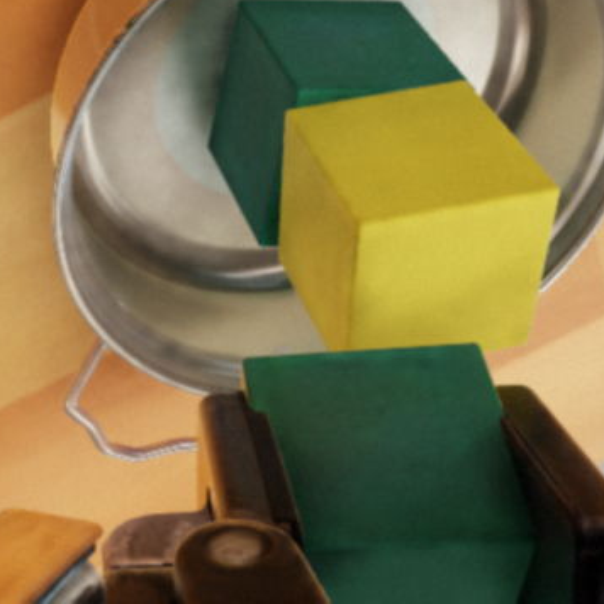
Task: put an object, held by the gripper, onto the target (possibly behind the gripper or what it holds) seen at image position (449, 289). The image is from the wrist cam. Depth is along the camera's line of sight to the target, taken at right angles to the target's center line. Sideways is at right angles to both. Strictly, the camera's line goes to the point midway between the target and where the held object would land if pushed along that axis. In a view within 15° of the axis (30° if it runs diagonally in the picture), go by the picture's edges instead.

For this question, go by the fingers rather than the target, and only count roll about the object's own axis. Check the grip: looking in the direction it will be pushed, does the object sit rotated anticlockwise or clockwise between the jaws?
It sits rotated anticlockwise between the jaws.
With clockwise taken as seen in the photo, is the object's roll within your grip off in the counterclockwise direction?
Yes
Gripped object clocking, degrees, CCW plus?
+1.5°
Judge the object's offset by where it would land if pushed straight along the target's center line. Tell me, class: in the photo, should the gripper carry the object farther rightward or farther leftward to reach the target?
It should carry it farther rightward.
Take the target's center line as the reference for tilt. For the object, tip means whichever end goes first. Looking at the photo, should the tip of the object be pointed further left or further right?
It should be pointed further left.
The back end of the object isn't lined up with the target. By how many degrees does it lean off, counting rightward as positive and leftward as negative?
-10.5°
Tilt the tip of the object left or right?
Left
